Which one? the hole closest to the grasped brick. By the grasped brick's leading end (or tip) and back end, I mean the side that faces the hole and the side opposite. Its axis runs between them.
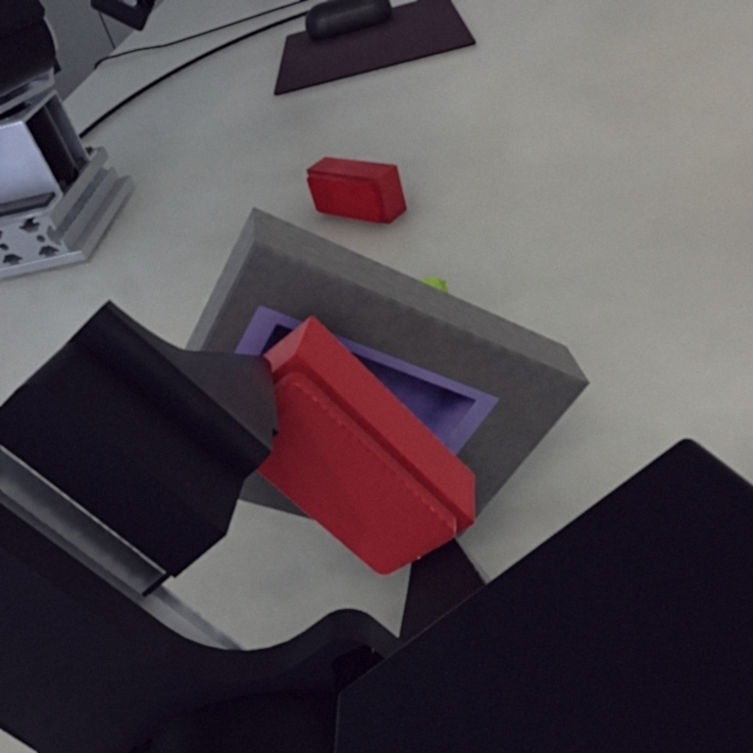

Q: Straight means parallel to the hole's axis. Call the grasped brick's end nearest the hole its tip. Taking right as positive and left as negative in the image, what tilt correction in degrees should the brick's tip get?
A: -14°
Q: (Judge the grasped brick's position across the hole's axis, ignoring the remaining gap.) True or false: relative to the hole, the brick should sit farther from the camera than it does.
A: True
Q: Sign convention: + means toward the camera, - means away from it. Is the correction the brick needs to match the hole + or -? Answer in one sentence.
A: The correction is -.
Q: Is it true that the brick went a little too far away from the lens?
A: No
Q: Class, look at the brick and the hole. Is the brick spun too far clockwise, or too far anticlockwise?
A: clockwise
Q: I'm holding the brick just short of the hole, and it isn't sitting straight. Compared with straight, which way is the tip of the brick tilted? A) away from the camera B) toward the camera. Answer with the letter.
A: A
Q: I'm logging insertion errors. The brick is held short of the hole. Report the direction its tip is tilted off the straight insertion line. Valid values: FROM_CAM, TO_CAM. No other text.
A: FROM_CAM
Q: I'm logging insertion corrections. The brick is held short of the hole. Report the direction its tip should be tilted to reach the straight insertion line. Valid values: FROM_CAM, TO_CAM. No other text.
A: TO_CAM
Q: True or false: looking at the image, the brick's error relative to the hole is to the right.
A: False
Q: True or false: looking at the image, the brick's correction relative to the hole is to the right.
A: True
